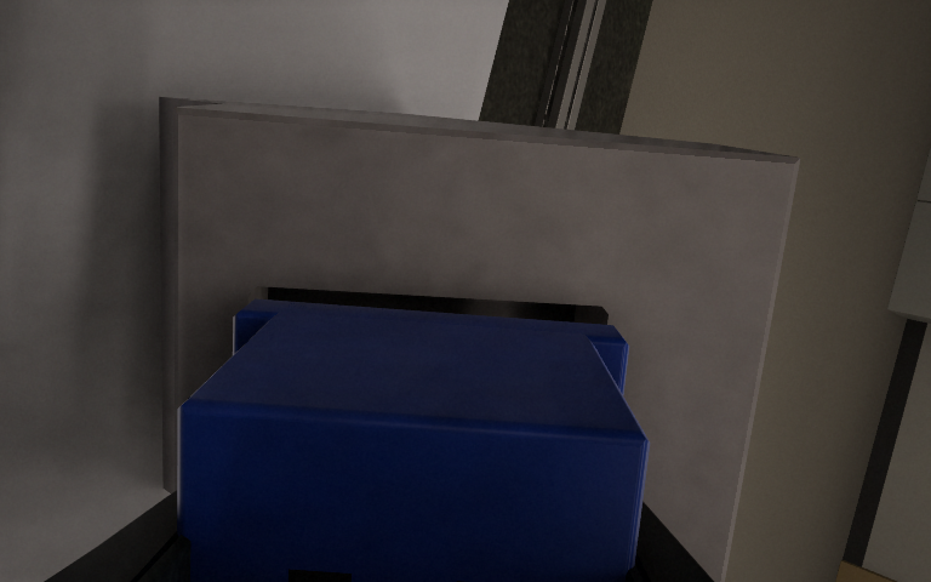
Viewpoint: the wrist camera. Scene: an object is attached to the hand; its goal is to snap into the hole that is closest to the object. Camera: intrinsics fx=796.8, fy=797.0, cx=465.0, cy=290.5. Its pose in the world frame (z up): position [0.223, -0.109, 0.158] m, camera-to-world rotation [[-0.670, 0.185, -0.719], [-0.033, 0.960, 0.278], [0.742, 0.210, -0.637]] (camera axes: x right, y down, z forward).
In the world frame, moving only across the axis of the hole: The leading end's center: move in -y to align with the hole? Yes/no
No

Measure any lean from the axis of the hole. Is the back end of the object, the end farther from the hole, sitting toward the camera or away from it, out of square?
Toward the camera

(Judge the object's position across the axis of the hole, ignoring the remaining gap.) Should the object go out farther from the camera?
Yes

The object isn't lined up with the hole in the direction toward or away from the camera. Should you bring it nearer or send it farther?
Farther

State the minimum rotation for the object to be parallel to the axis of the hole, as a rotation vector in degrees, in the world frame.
[-2, -5, 1]

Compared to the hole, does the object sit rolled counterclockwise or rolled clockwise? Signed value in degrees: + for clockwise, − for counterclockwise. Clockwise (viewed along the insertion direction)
0

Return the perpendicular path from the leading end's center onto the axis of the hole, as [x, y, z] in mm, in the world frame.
[0.0, 0.9, 0.0]

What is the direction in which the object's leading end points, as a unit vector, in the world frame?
[-0.74, 0.08, -0.66]

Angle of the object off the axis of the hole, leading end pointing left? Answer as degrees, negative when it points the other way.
-5

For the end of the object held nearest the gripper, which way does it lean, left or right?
left

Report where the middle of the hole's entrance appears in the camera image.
(422, 440)

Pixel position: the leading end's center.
(424, 458)

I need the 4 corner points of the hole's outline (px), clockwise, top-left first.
(248, 285), (609, 306), (574, 575), (243, 568)

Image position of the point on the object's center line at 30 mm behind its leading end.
(410, 565)

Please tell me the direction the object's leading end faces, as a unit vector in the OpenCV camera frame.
[0.00, -0.20, 0.98]

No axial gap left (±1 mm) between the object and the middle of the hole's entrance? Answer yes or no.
No

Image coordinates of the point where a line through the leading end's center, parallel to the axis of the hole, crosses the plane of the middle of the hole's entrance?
(422, 434)

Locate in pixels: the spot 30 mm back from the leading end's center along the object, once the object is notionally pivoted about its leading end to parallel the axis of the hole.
(435, 574)
